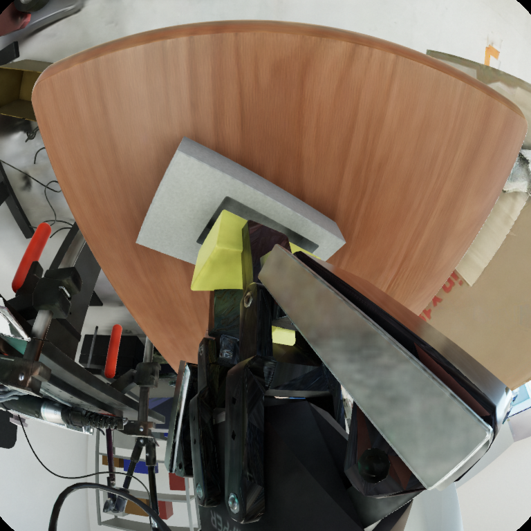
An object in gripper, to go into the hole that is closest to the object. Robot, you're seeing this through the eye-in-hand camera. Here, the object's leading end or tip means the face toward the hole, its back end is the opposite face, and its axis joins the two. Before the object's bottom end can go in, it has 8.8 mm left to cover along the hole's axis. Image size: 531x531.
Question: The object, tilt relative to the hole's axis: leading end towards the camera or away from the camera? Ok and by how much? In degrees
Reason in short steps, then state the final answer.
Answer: Leading end at (261, 253)
10 mm back along its center line: (262, 266)
If it were straight, that would be at (264, 267)
The difference has a component of 0.7 px towards the camera
At about 1.36 px/mm, that's 0.7 / 1.36 = 0.5 mm
Its back end leans asin(0.5 / 10) = 3° that way, so its leading end points away from the camera
=> 3° away

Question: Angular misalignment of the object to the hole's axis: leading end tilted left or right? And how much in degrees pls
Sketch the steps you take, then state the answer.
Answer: Leading end at (261, 253)
10 mm back along its center line: (262, 266)
If it were straight, that would be at (264, 267)
The difference has a component of 1.7 px left
At about 2.03 px/mm, that's 1.7 / 2.03 = 0.8 mm
Its back end leans asin(0.8 / 10) = 5° that way, so its leading end points right
=> 5° right

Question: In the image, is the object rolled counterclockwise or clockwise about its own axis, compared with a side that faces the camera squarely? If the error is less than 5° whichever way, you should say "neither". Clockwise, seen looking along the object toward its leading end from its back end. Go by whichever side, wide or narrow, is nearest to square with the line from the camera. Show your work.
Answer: Across its leading end, its midline runs from (209, 230) to (306, 272)
Square to the camera, that would run from (205, 256) to (318, 251)
So it's rolled about 34° clockwise
=> Clockwise

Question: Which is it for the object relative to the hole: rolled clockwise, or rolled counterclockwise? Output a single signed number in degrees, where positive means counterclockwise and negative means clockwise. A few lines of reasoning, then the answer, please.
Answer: Across its leading end, its midline runs from (209, 230) to (306, 272)
Matched to the hole, that would run from (211, 228) to (304, 274)
So it's rolled about 3° counterclockwise
=> 3

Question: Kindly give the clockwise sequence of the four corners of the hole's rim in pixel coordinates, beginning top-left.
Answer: (226, 195), (320, 244), (285, 277), (195, 242)

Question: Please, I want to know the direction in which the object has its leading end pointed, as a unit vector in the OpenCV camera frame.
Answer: [-0.04, -0.70, 0.71]

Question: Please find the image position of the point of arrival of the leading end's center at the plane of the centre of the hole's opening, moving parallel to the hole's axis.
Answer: (260, 242)

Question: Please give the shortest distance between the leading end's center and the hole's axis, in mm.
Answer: 0.9
